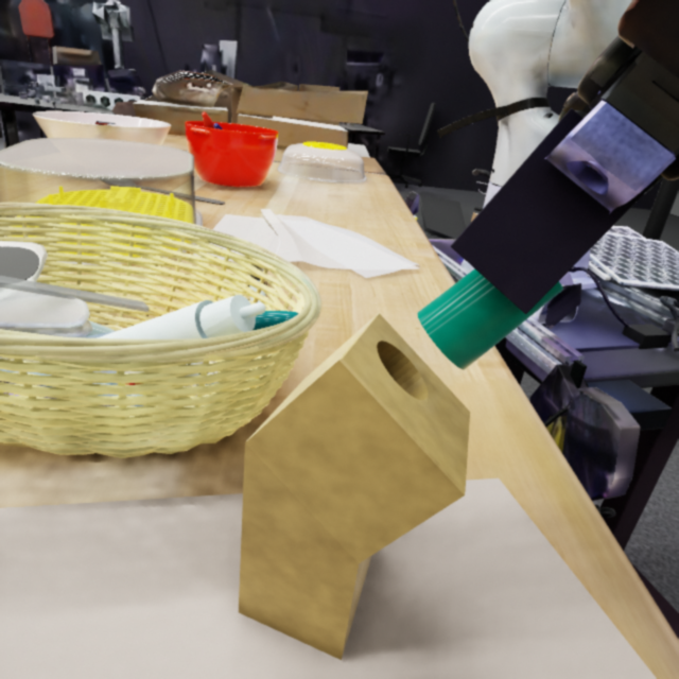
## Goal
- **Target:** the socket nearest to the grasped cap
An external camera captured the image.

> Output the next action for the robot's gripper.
Swing the grasped cap's rear end 4° nearer to the camera, pivoting on its leading end. Then guide it straight in.
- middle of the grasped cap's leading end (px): (441, 340)
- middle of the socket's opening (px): (402, 369)
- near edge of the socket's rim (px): (392, 378)
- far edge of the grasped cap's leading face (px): (445, 336)
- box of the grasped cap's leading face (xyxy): [416, 312, 464, 370]
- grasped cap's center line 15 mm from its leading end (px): (488, 303)
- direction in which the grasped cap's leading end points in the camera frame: [-0.72, 0.62, 0.32]
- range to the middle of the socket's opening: 13.7 cm
